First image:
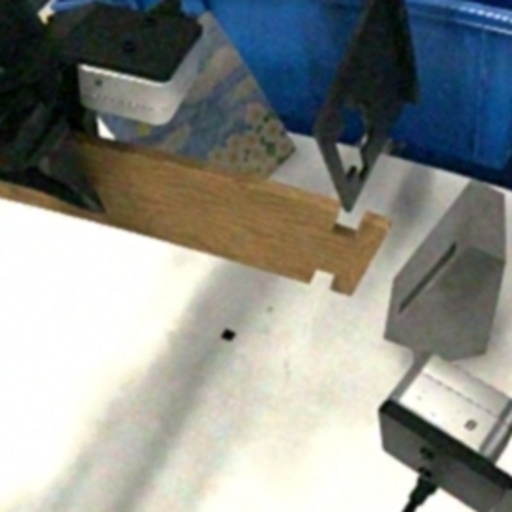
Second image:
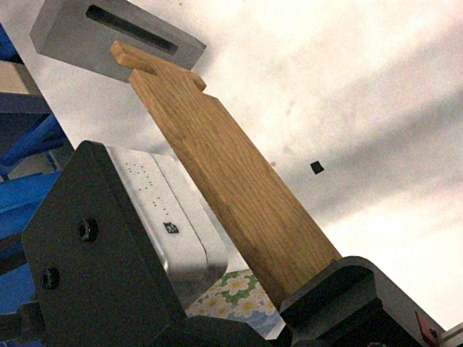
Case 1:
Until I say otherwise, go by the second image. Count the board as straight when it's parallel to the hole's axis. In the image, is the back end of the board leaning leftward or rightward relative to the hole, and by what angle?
Rightward, 2°
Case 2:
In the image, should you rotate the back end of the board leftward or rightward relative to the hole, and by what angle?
Leftward, 2°
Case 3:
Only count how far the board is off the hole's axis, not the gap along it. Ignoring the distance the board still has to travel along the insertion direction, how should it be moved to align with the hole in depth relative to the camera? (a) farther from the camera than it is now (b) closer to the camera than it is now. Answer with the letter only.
b
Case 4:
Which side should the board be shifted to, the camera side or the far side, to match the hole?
The camera side, 2 mm.
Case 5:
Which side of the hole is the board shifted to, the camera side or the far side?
The far side, 2 mm.
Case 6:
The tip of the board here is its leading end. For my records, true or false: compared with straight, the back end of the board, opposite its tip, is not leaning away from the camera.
False
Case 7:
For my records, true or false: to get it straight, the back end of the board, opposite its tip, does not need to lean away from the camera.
True
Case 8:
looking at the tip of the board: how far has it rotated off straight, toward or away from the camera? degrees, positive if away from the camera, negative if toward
-3°
